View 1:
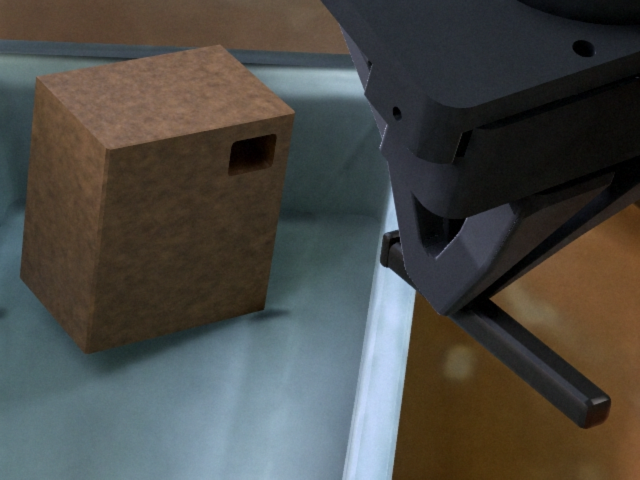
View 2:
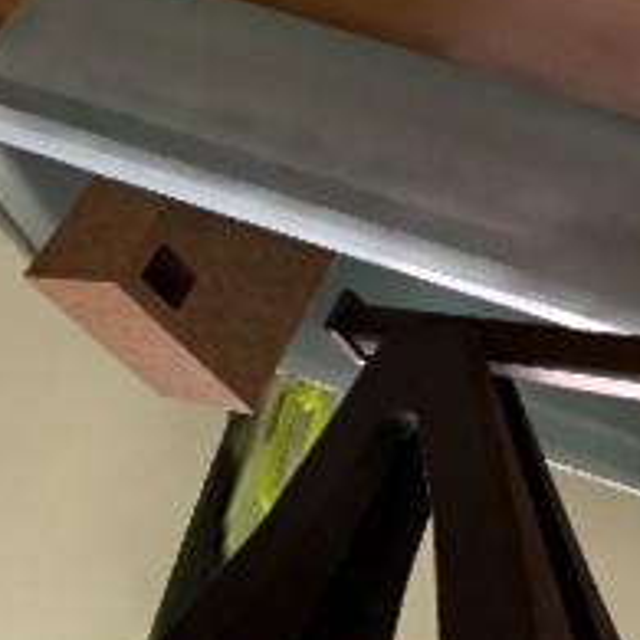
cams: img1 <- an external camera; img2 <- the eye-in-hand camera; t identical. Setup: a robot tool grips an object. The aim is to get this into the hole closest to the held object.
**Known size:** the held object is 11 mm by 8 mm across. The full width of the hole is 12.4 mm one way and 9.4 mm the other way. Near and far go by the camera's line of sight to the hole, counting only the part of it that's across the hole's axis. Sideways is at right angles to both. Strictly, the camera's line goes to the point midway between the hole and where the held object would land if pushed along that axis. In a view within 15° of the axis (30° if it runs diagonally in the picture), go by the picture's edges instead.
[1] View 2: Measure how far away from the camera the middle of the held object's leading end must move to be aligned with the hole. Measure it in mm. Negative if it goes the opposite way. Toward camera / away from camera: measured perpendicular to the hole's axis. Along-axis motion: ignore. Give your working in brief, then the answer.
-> View 2: leading end at [347, 326], hole at [169, 277]
View 1: leading end at [400, 242], hole at [252, 154]
Let g be the gap along the axis, d the offset away from view 2's camera, and s the offset downward in view 2
s ≈ 6.4 mm
In view 2 it looks 28.8 mm out along the axis: 0.63 g + 0.78 d - 0.02 s = 28.8
In view 1 it looks 35.8 mm out along the axis: 0.71 g - 0.14 d - 0.69 s = 35.8
Solving: g = 55.2 mm, d = -7.5 mm
Answer: 7.5
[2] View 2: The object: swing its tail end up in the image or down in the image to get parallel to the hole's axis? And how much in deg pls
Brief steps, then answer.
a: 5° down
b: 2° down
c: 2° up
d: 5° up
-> Leading end at [347, 326]
30 mm back along its center line: [506, 348]
If it were straight, that would be at [511, 341]
The difference has a component of 7.1 px down in the image
At about 7.21 px/mm, that's 7.1 / 7.21 = 1.0 mm
Its tail end leans asin(1.0 / 30) = 2° that way, so its leading end points up in the image
Answer: c
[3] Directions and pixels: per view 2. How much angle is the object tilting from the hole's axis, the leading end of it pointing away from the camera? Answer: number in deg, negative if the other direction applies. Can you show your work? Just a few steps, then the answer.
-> If it were straight, the object would be seen about 50° from end-on
It's seen about 48° from end-on
Its tail end leans 50 - 48 = 2° toward the camera, so its leading end points away from the camera
Answer: 2
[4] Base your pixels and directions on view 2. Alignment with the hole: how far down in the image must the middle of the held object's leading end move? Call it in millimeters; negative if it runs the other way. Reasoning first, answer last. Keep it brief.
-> Leading end at [347, 326], hole at [169, 277]
Gap along the axis ≈ 54.8 mm
Pushed straight in, it lands at [140, 306]
Its miss has a component of 31.5 px down in the image
Scale that way ≈ 4.89 px/mm
Offset = 31.5 / 4.89 = 6.4 mm
Answer: -6.4
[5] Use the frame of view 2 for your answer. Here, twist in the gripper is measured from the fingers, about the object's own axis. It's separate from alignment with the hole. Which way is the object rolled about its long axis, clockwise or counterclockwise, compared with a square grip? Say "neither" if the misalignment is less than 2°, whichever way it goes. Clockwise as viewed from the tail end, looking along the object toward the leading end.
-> Clockwise
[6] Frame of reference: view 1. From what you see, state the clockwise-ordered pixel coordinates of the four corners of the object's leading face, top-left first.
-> [381, 231], [423, 220], [418, 252], [377, 263]
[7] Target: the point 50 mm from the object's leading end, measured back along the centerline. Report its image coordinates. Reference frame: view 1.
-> [547, 362]
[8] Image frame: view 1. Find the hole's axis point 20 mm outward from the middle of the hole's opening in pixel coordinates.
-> [298, 198]
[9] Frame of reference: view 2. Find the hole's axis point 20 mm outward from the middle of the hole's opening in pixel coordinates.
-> [235, 281]
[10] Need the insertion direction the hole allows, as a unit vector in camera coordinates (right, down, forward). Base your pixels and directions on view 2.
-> [-0.73, -0.03, 0.68]
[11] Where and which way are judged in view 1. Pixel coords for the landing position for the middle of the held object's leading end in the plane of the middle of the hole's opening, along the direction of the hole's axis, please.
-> [265, 119]
